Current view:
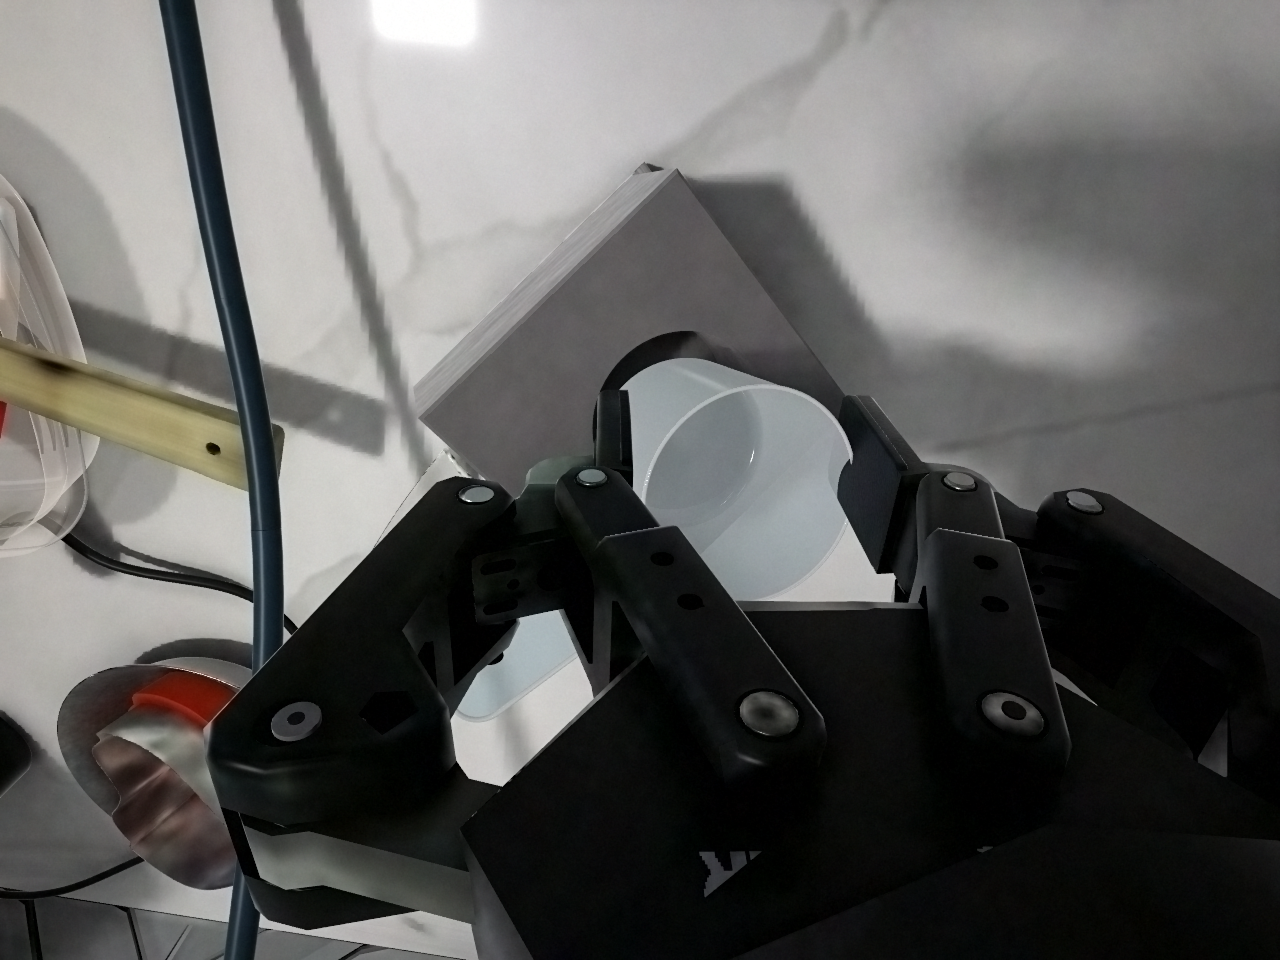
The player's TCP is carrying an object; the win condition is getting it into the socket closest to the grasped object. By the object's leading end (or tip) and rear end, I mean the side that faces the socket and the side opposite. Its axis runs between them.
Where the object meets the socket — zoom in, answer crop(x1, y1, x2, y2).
crop(470, 190, 870, 590)
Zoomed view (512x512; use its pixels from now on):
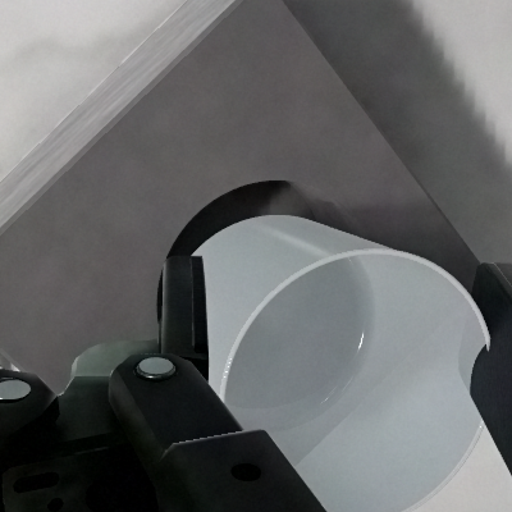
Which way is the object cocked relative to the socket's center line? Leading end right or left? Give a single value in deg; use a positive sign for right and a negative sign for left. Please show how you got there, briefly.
Leading end at (267, 324)
30 mm back along its center line: (321, 365)
If it were straight, that would be at (325, 369)
The difference has a component of 3.9 px left
At about 5.29 px/mm, that's 3.9 / 5.29 = 0.7 mm
Its rear end leans asin(0.7 / 30) = 1° that way, so its leading end points right
=> 1
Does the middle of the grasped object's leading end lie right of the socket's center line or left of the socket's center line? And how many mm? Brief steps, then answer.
Leading end at (267, 324), socket at (270, 298)
Gap along the axis ≈ 1.4 mm
Pushed straight in, it lands at (264, 322)
Its miss has a component of 5.4 px left
Scale that way ≈ 4.63 px/mm
Offset = 5.4 / 4.63 = 1.2 mm
=> left, 1.2 mm
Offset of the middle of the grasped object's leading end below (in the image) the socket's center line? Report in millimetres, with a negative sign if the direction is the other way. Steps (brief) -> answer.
Leading end at (267, 324), socket at (270, 298)
Gap along the axis ≈ 1.4 mm
Pushed straight in, it lands at (264, 322)
Its miss has a component of 23.6 px down in the image
Scale that way ≈ 4.74 px/mm
Offset = 23.6 / 4.74 = 5.0 mm
=> 5.0
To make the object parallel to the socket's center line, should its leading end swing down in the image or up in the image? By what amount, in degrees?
up, 1 deg
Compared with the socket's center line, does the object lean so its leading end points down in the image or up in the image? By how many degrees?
down, 1 deg
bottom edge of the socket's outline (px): (268, 408)
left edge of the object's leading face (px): (160, 332)
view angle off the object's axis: 24 deg
